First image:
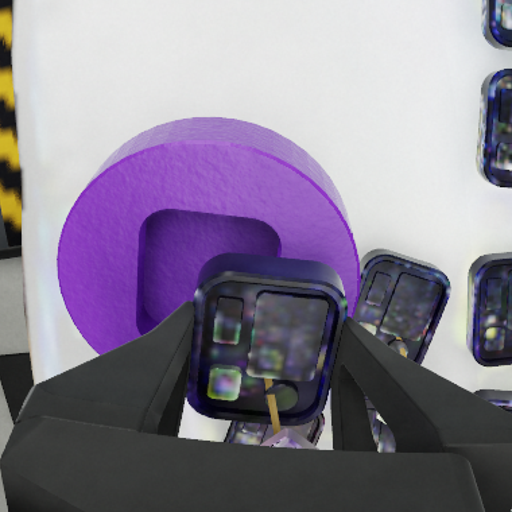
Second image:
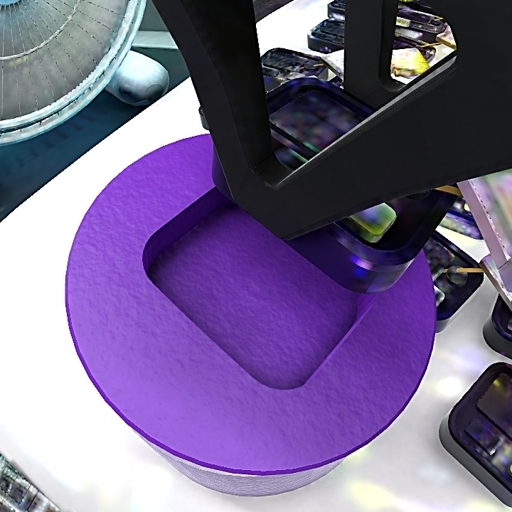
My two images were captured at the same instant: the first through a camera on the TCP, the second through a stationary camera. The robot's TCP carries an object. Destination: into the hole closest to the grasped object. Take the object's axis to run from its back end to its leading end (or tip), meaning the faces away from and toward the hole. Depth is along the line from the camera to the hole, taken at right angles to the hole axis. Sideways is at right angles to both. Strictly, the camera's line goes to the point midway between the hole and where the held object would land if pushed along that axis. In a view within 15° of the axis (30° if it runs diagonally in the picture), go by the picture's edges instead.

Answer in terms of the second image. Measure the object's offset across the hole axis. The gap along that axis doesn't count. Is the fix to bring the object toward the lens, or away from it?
Toward the lens, 17 mm.
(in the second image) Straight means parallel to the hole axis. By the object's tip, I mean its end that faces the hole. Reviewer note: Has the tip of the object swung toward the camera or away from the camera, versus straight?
The tip has swung 1.8° toward the camera.
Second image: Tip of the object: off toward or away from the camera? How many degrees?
Toward, 1.8°
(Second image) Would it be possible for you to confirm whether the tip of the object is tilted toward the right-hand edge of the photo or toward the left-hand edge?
It is tilted toward the right-hand edge.
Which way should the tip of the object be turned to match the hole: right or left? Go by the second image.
Left
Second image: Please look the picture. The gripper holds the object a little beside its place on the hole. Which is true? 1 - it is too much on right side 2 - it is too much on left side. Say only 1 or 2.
1
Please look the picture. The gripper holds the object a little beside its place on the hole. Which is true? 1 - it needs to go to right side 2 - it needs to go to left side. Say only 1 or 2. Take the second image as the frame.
2
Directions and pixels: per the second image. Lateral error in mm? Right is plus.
7 mm
